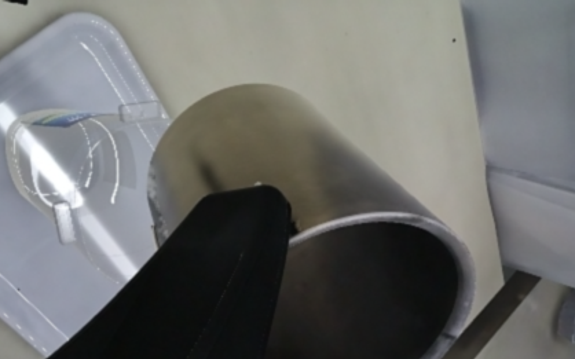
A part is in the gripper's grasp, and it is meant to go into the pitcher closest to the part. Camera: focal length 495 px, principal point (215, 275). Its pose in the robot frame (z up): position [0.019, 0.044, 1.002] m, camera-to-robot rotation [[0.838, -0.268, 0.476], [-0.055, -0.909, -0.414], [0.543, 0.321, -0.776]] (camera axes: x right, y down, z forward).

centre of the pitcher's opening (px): (161, 206)
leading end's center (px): (243, 182)
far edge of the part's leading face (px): (313, 217)
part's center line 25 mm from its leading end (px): (265, 218)
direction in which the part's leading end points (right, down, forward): [-0.23, -0.61, 0.76]
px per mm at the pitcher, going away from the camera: 1.9
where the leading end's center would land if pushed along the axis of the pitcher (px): (170, 160)

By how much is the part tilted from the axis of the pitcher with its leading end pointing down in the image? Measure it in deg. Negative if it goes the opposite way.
-22

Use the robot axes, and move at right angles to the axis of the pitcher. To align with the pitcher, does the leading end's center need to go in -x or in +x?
-x

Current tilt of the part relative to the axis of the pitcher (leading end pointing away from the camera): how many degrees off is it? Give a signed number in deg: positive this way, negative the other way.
10

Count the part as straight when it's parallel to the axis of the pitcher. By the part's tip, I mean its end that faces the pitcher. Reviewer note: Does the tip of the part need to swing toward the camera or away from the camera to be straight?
The tip needs to swing 10° toward the camera.

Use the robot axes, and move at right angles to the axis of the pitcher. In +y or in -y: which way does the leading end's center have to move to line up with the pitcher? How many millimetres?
19.8 mm -y

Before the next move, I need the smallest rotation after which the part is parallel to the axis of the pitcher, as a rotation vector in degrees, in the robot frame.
[-15, 19, 0]

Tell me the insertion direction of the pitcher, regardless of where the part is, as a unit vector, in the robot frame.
[0.00, 0.00, -1.00]

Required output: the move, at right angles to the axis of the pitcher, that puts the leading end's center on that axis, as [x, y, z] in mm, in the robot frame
[-7.0, -19.8, 0.0]
